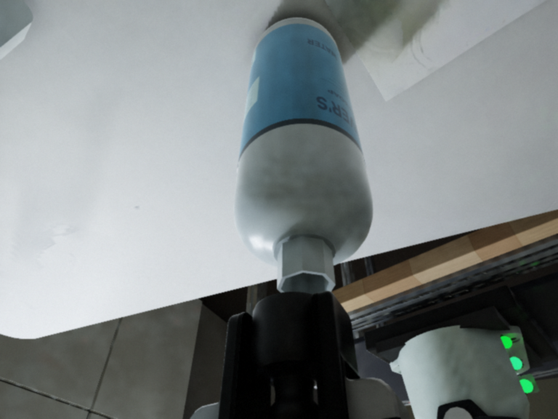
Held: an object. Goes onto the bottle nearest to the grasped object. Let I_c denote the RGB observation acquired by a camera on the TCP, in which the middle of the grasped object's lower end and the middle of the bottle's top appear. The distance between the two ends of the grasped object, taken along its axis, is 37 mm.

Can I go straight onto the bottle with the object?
Not yet. Move the object 5.5 mm right and 4.2 mm away from the camera. Then slide it straight on.
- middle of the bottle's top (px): (305, 286)
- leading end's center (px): (291, 310)
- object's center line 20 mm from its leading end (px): (293, 367)
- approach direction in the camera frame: [0.01, -0.73, 0.69]
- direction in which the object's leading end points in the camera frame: [0.00, -0.73, 0.69]
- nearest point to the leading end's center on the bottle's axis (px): (307, 316)
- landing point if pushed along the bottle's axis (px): (291, 281)
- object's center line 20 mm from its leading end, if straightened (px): (292, 367)
